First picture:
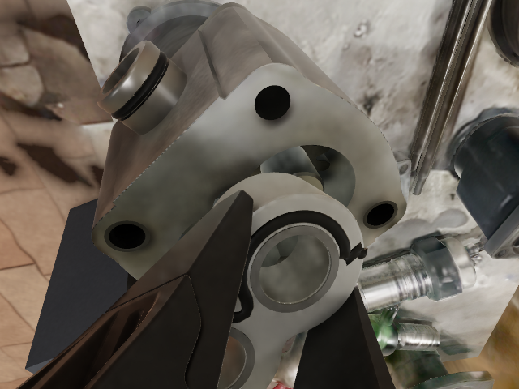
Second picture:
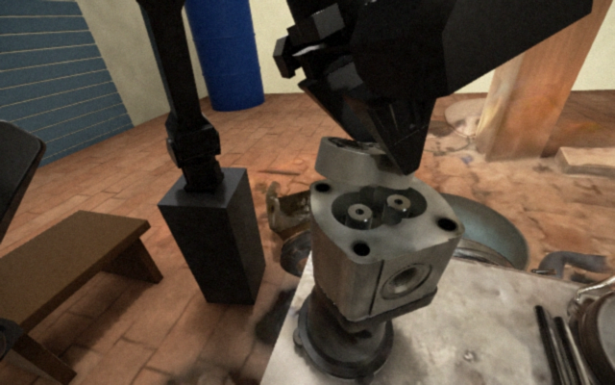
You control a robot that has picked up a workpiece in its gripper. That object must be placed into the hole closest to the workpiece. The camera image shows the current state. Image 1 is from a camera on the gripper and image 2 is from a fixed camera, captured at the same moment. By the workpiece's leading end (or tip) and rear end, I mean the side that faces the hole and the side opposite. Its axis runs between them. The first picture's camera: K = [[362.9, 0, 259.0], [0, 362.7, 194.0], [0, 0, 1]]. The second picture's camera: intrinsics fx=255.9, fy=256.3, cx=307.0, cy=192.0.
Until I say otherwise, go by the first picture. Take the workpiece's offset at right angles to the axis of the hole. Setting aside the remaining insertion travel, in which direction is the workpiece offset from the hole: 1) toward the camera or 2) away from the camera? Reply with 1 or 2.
1
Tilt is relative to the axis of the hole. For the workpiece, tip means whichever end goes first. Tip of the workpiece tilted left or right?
Left
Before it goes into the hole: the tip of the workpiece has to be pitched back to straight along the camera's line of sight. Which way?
Toward the lens
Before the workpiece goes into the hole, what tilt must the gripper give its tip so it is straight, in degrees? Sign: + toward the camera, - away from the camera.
+19°
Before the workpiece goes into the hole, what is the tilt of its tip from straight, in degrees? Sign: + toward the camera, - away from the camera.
-19°
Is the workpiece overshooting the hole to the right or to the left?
left
